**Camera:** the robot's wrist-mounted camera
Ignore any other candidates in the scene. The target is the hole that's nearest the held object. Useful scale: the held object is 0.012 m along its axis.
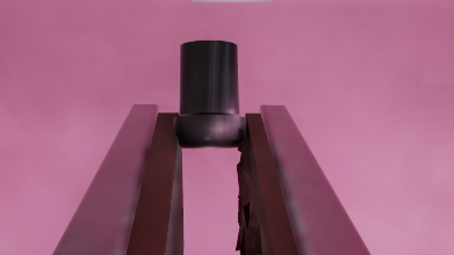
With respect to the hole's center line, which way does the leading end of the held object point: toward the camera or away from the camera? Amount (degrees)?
16.9 degrees away

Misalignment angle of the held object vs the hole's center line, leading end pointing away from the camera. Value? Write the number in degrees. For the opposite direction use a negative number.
16.9

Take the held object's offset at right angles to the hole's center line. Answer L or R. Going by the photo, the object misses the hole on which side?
L

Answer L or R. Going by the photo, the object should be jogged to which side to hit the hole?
R

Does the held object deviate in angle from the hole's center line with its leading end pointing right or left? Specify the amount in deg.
0.4 degrees left

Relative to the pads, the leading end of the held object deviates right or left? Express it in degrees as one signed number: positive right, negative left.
-0.8

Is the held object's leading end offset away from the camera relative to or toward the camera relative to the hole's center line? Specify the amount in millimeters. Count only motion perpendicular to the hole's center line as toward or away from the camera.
Can't tell exactly from this view: probably between 20.0 mm toward and 8.0 mm away. A closer look or another angle would help.

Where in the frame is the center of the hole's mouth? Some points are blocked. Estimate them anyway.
[232, 1]

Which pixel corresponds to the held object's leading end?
[208, 46]

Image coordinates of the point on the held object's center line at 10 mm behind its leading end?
[209, 130]

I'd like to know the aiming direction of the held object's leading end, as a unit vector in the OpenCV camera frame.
[-0.01, -1.00, -0.06]

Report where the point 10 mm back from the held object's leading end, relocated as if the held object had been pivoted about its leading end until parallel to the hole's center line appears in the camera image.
[209, 129]

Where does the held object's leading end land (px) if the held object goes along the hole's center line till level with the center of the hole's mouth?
[208, 1]
